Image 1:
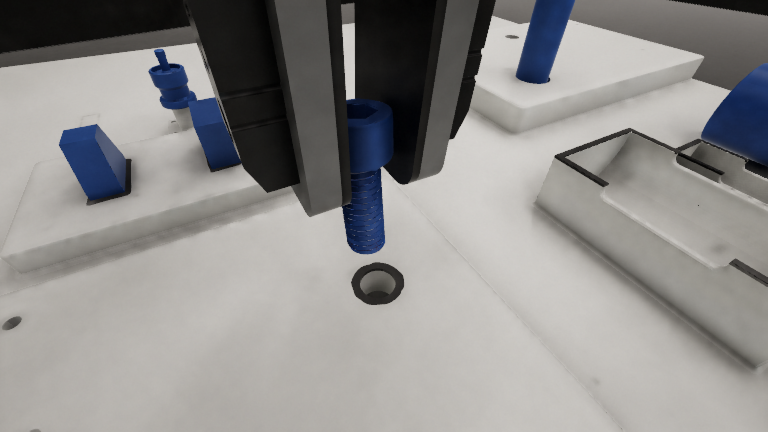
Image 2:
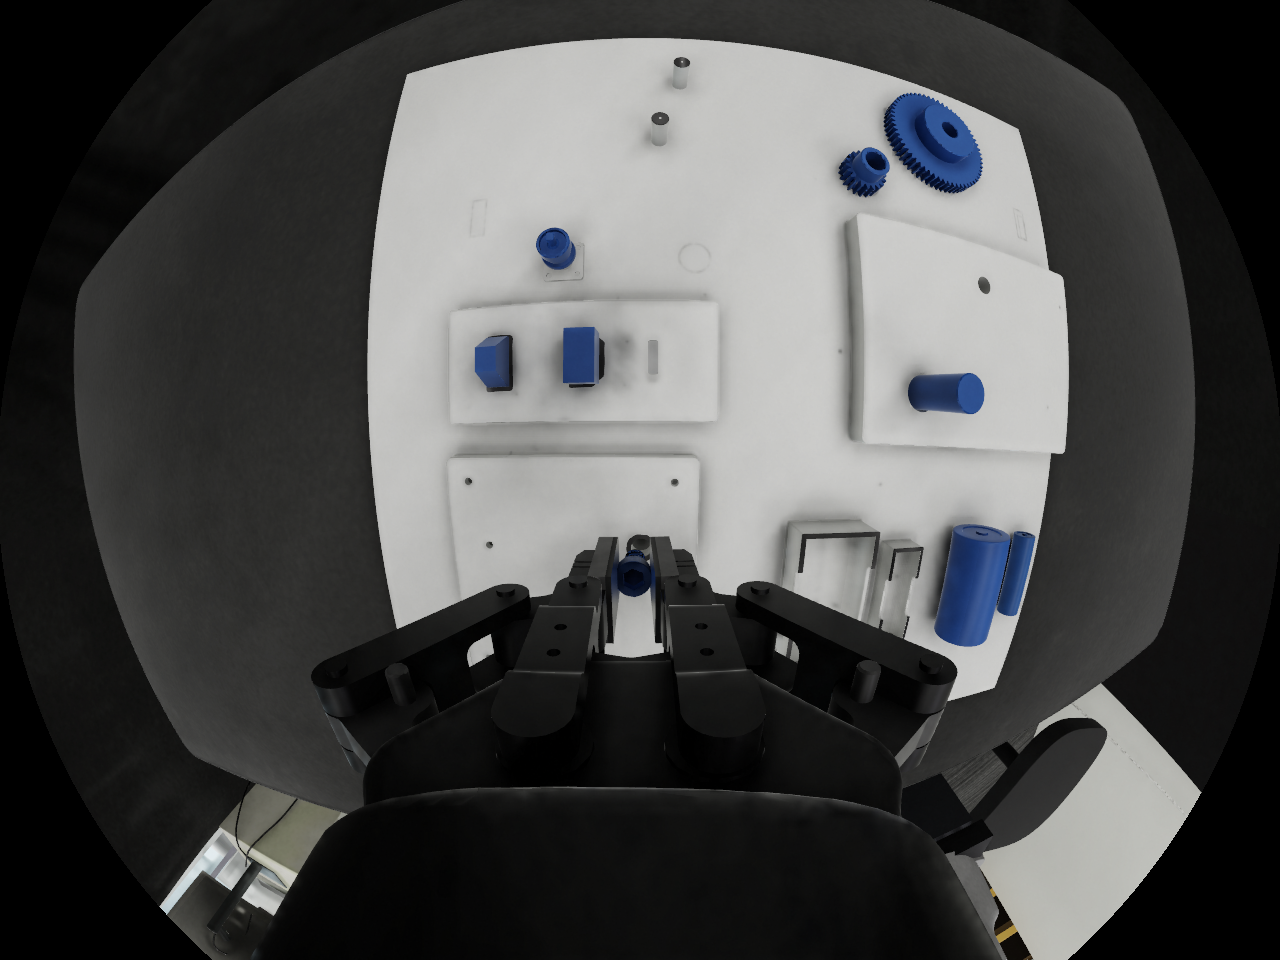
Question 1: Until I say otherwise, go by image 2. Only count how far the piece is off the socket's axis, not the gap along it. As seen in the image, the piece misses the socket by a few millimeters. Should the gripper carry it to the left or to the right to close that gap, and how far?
To the right, 2.3 mm
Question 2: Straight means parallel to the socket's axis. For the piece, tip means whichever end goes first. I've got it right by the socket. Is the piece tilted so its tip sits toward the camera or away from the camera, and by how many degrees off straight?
Tip away from the camera, 6°
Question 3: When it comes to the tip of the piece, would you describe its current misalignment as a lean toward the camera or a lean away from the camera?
Away
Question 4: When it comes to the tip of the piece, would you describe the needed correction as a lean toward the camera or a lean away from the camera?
Toward
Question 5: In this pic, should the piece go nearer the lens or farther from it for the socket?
Farther
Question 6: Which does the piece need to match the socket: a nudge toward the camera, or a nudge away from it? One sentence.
It needs a nudge away from the camera.
